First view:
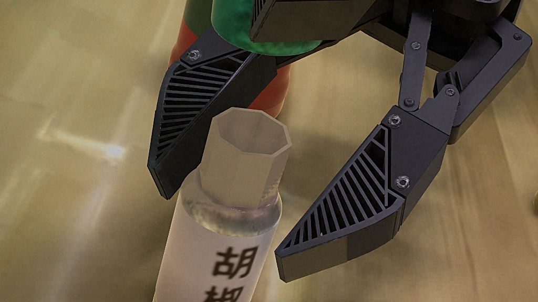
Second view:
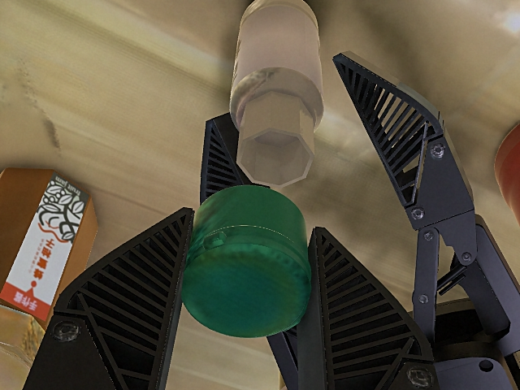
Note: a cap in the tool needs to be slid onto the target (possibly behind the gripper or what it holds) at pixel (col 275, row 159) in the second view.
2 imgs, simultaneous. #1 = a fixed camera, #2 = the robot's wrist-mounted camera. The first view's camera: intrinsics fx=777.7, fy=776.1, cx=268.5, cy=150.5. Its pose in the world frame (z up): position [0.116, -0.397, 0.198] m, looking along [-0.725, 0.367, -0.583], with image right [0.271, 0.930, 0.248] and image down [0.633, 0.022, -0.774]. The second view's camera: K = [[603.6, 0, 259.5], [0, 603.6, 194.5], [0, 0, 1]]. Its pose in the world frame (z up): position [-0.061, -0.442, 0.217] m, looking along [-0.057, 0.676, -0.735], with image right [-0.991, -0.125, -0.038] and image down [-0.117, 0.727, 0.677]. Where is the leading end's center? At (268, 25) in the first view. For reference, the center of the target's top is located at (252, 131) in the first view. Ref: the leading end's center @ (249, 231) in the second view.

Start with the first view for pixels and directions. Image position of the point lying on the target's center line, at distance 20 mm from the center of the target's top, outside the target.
(267, 81)
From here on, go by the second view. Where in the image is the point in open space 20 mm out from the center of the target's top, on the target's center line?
(274, 197)
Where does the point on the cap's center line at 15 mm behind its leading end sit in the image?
(247, 266)
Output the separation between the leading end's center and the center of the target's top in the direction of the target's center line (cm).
4.47 cm
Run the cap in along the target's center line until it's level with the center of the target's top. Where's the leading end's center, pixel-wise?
(256, 137)
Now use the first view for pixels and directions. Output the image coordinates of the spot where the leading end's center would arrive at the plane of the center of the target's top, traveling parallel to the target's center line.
(233, 145)
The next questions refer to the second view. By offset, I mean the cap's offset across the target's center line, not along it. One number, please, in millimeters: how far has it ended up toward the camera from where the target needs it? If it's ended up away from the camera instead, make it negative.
+9.2 mm
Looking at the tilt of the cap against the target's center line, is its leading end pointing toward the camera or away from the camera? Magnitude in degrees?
away, 6°
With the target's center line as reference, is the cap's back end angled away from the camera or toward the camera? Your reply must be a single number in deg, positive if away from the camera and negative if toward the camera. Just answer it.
-6
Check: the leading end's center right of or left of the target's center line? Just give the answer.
left
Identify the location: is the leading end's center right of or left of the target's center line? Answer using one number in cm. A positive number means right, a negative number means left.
-0.70
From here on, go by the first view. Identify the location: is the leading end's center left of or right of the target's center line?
left
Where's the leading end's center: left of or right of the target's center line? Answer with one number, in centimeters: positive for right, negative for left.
-0.46
